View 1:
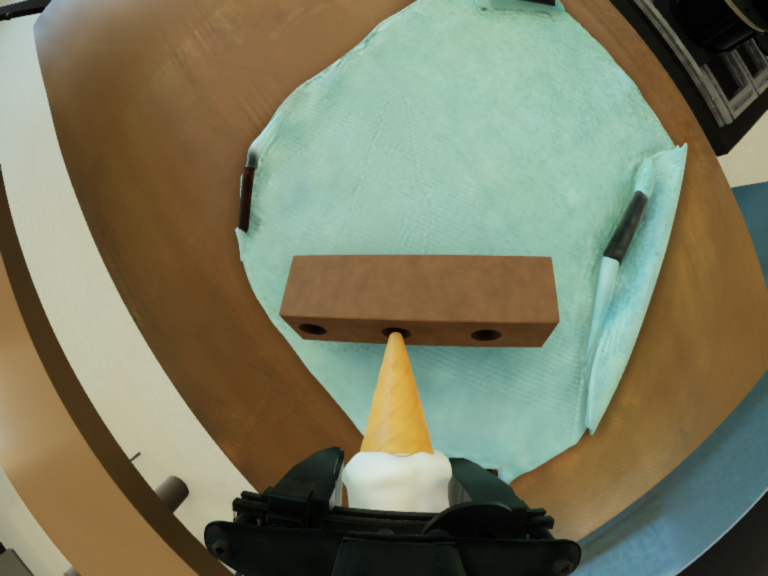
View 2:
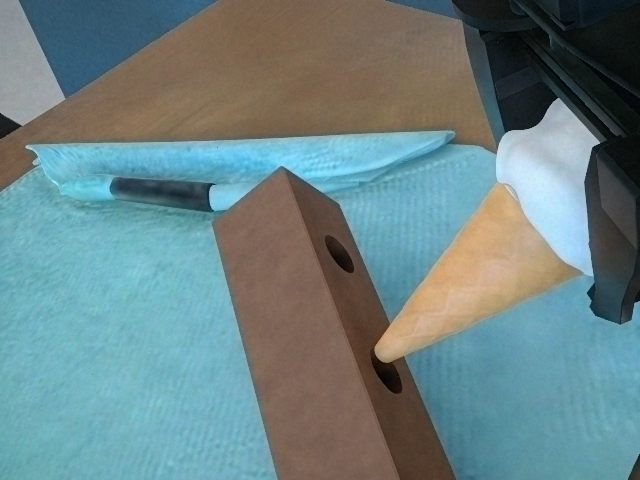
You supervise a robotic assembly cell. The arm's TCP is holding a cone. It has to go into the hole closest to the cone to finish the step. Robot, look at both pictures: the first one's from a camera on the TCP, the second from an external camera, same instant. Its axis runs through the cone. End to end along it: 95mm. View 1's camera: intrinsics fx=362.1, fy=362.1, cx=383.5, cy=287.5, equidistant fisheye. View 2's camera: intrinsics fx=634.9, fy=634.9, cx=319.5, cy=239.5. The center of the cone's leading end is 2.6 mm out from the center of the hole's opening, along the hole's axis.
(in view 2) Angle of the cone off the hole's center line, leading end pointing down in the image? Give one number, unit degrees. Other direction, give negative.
6
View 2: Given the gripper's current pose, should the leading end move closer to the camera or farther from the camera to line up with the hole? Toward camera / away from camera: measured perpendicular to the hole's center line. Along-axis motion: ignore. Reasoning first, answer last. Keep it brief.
View 2: leading end at [378, 357], hole at [386, 370]
View 1: leading end at [395, 332], hole at [396, 333]
Let g be the gap along the axis, d the offset away from view 2's camera, and s the offset downward in view 2
s ≈ -4.1 mm
In view 2 it looks 0.0 mm out along the axis: 0.93 g + 0.37 d = 0.0
In view 1 it looks -0.3 mm across the axis (right is positive): 0.57 d - 0.82 s = -0.3
Solving: g = 2.6 mm, d = -6.4 mm
Answer: farther
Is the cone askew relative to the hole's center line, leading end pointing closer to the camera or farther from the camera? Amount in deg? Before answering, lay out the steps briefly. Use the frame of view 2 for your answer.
If it were straight, the cone would be seen about 68° from end-on
It's seen about 69° from end-on
Its back end leans 69 - 68 = 1° farther from the camera, so its leading end points closer to the camera
Answer: 1° closer
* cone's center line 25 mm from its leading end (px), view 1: [396, 387]
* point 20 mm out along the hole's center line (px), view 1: [392, 375]
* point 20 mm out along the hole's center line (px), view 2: [446, 333]
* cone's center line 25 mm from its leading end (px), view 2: [450, 298]
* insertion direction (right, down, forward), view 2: [-0.75, 0.56, 0.35]
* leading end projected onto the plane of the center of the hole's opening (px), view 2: [370, 362]
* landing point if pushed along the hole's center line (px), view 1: [396, 327]
